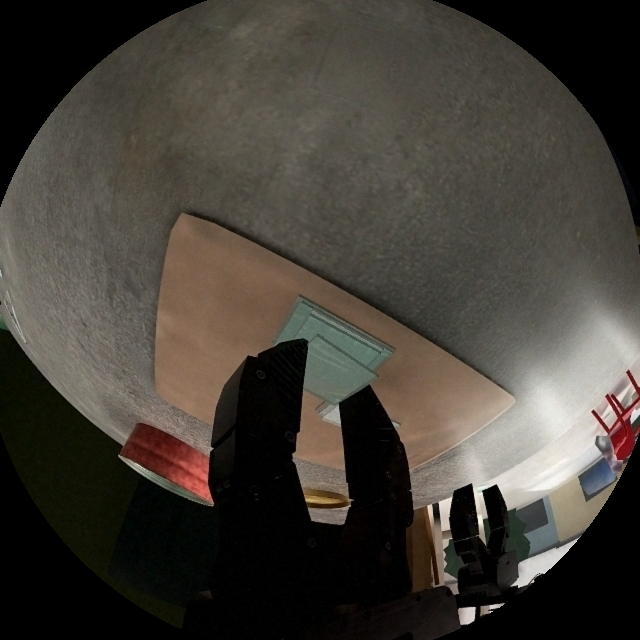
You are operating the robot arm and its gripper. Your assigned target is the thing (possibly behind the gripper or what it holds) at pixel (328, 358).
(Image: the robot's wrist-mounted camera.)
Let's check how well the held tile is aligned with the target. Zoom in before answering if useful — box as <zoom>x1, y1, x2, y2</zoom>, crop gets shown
<zoom>240, 270, 420, 450</zoom>
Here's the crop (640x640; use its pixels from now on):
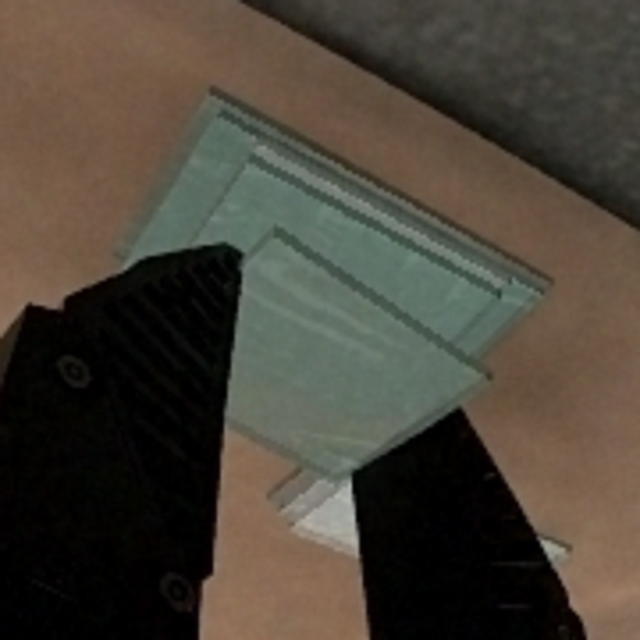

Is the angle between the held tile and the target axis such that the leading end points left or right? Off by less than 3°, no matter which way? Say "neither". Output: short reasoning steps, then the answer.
Leading end at (310,368)
10 mm back along its center line: (306,409)
If it were straight, that would be at (306,409)
The difference has a component of 0.4 px left
At about 5.72 px/mm, that's 0.4 / 5.72 = 0.1 mm
Its tail end leans asin(0.1 / 10) = 1° that way, so its leading end points right
=> neither

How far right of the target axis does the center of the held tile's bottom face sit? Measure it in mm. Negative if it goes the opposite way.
0.0

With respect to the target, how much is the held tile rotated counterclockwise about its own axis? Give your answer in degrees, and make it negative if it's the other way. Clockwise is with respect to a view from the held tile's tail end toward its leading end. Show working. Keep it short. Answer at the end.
Across its leading end, its midline runs from (199,299) to (409,427)
Matched to the target, that would run from (190,309) to (419,419)
So it's rolled about 7° clockwise
=> -7

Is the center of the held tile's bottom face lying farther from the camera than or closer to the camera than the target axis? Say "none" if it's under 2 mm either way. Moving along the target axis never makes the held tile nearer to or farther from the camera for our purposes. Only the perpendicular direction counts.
farther

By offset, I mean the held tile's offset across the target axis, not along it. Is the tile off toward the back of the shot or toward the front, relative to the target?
Toward the back

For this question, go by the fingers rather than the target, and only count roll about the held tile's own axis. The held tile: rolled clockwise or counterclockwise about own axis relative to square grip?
counterclockwise
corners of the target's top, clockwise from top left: (248,160), (505,300), (368,429), (138,321)
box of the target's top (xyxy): [138, 160, 505, 429]
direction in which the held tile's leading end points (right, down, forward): [0.10, -0.55, 0.83]
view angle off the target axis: 43°
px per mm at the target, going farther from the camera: 3.9
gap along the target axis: 8.2 mm
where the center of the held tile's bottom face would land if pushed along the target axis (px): (313,337)
